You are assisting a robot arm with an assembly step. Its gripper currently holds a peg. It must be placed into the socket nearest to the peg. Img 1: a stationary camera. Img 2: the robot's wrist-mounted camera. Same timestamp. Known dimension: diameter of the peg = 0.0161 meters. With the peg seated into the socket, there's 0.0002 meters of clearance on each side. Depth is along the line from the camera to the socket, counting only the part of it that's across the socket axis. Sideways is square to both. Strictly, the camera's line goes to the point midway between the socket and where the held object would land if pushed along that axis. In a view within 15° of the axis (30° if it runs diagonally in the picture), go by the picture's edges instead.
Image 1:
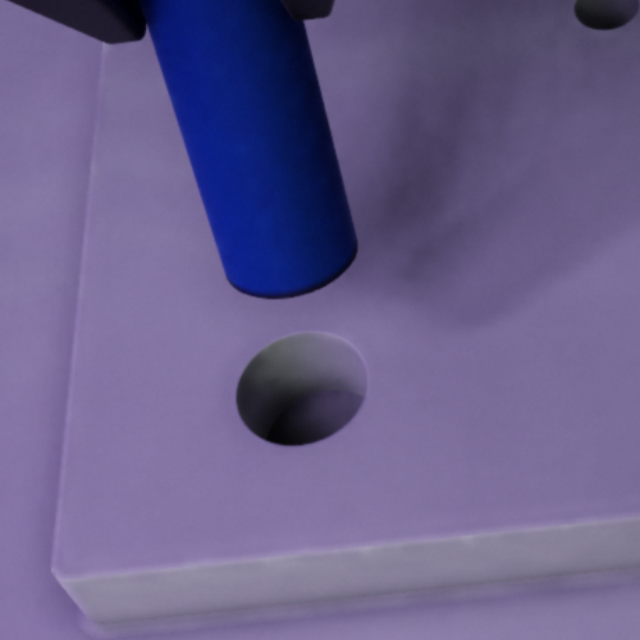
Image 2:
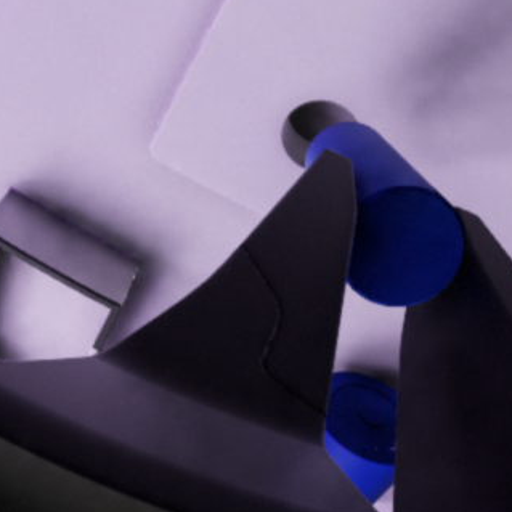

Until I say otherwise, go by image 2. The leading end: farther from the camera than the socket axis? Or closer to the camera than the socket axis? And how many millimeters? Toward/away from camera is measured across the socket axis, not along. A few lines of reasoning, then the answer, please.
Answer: Image 2: leading end at (348, 163), socket at (321, 137)
Image 1: leading end at (292, 259), socket at (301, 387)
Let g be the gap along the axis, d the offset away from image 2's camera, and s the offset to the right in image 2
s ≈ 5.4 mm
In image 2 it looks 4.4 mm out along the axis: 0.43 g + 0.9 d - 0.04 s = 4.4
In image 1 it looks 14.3 mm out along the axis: 0.59 g - 0.81 d + 0.08 s = 14.3
Solving: g = 18.4 mm, d = -3.7 mm
So: Closer, 3.7 mm
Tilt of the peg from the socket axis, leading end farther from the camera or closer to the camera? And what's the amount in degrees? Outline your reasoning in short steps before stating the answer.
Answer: Leading end at (348, 163)
30 mm back along its center line: (376, 207)
If it were straight, that would be at (348, 252)
The difference has a component of 42.6 px closer to the camera
At about 5.61 px/mm, that's 42.6 / 5.61 = 7.6 mm
Its tail end leans asin(7.6 / 30) = 15° that way, so its leading end points farther from the camera
So: Farther, 15°
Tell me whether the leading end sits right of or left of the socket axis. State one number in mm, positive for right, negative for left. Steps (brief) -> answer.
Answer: Leading end at (348, 163), socket at (321, 137)
Gap along the axis ≈ 18.6 mm
Pushed straight in, it lands at (348, 123)
Its miss has a component of 25.8 px right
Scale that way ≈ 4.78 px/mm
Offset = 25.8 / 4.78 = 5.4 mm
So: 5.4
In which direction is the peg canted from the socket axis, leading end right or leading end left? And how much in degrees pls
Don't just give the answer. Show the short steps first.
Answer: Leading end at (348, 163)
30 mm back along its center line: (376, 207)
If it were straight, that would be at (348, 252)
The difference has a component of 25.6 px right
At about 6.83 px/mm, that's 25.6 / 6.83 = 3.7 mm
Its tail end leans asin(3.7 / 30) = 7° that way, so its leading end points left
So: Left, 7°
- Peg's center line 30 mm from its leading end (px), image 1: (229, 34)
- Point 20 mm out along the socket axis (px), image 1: (261, 294)
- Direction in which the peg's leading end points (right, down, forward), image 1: [0.16, 0.74, 0.66]
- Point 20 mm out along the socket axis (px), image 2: (318, 182)
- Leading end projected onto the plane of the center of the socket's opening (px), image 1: (327, 347)
